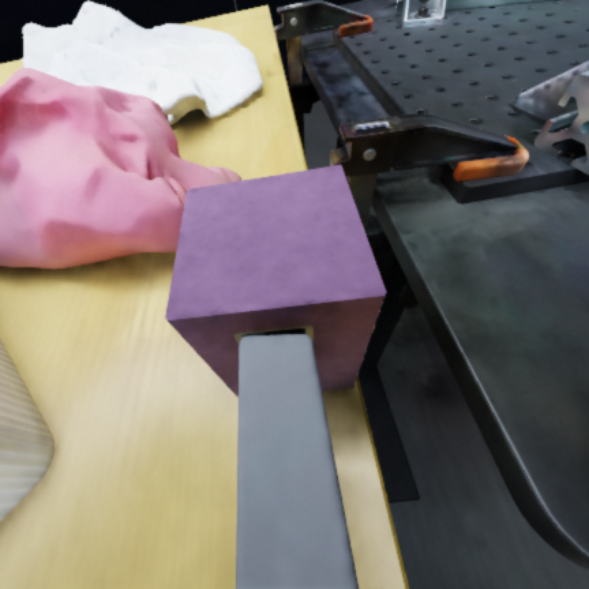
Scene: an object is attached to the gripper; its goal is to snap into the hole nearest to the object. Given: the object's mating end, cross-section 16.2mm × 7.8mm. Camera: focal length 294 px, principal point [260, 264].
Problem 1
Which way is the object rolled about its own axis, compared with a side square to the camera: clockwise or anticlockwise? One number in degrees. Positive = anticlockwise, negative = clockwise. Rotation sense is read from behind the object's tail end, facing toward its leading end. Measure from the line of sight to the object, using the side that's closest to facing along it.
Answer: 3

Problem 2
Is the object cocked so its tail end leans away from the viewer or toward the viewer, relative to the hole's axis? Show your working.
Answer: If it were straight, the object would be seen about 67° from end-on
It's seen about 58° from end-on
Its tail end leans 67 - 58 = 9° toward the viewer, so its leading end points away from the viewer
=> Toward

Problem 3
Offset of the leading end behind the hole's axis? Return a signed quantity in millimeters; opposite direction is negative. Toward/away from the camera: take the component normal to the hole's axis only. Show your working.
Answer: Leading end at [274, 341], hole at [274, 337]
Gap along the axis ≈ 5.6 mm
Pushed straight in, it lands at [273, 319]
Its miss has a component of 18.6 px toward the viewer
Scale that way ≈ 1.66 px/mm
Offset = 18.6 / 1.66 = 11.2 mm
=> -11.2

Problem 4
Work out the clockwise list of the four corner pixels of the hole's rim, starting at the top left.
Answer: [240, 334], [305, 327], [306, 340], [247, 346]

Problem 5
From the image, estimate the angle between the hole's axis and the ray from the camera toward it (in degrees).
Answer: 67°

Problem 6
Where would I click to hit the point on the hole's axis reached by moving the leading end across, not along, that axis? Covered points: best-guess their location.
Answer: [276, 358]
